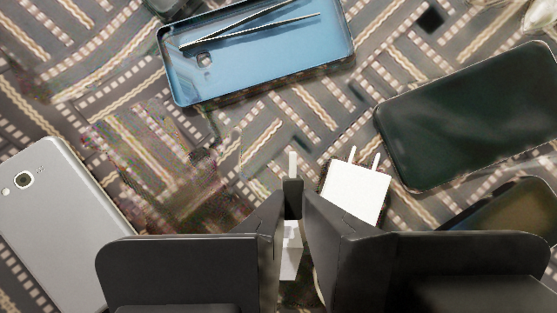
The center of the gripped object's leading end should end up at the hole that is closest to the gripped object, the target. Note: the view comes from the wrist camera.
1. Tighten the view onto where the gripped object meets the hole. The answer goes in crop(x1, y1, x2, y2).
crop(220, 140, 380, 300)
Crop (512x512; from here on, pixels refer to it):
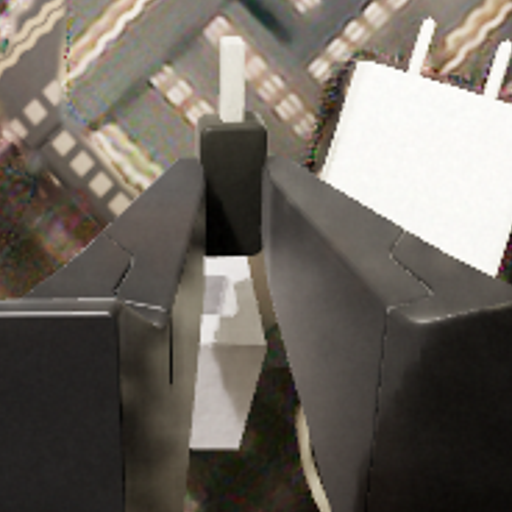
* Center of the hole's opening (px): [200, 293]
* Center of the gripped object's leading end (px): [229, 247]
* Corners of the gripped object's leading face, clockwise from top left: [195, 238], [256, 234], [264, 257], [200, 261]
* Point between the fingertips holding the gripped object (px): [223, 187]
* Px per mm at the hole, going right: 5.1
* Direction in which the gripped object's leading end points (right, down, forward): [0.00, 0.96, 0.28]
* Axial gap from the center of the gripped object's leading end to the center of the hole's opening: 20.7 mm
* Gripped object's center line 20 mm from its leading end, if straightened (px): [251, 151]
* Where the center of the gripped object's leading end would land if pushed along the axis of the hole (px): [209, 332]
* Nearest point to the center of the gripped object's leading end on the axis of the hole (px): [217, 211]
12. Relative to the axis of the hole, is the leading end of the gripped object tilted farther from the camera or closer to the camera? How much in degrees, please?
7 degrees closer
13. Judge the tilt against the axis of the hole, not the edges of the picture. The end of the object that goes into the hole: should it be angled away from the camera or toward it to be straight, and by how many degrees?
Away from the camera, 7°
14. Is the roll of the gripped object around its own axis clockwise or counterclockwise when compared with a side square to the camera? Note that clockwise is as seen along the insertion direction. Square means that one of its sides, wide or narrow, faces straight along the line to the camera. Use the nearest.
Counterclockwise
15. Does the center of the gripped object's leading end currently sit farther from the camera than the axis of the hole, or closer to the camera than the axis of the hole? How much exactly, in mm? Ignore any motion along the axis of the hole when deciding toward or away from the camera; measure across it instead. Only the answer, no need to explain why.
8.6 mm closer
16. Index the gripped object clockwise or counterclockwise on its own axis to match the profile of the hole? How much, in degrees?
0 degrees
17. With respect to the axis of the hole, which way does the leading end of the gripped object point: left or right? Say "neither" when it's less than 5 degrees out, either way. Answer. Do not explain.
Right
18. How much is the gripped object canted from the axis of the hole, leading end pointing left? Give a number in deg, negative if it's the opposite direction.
-10
